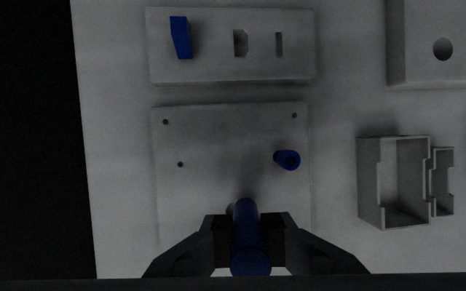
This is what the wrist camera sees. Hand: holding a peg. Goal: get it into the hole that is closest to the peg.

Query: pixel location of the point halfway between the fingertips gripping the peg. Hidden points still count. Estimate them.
(246, 224)
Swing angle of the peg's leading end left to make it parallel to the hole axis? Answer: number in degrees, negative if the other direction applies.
7
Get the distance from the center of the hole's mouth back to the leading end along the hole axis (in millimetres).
3.8
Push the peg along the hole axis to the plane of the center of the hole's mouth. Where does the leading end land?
(244, 206)
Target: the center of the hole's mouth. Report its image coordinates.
(237, 212)
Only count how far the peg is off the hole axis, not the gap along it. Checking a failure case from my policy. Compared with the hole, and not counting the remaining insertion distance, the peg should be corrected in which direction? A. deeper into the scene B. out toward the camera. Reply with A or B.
A
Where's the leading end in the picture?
(245, 208)
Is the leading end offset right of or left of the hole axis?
right
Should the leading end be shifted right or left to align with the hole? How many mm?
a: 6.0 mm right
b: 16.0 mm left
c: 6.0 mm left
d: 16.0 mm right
c
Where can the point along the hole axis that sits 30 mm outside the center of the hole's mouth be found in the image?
(244, 239)
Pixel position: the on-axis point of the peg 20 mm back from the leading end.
(246, 224)
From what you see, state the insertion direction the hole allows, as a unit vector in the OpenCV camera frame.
[-0.09, -0.03, 1.00]
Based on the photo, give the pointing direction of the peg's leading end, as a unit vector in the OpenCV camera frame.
[0.04, -0.05, 1.00]
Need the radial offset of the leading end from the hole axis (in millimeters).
6.5
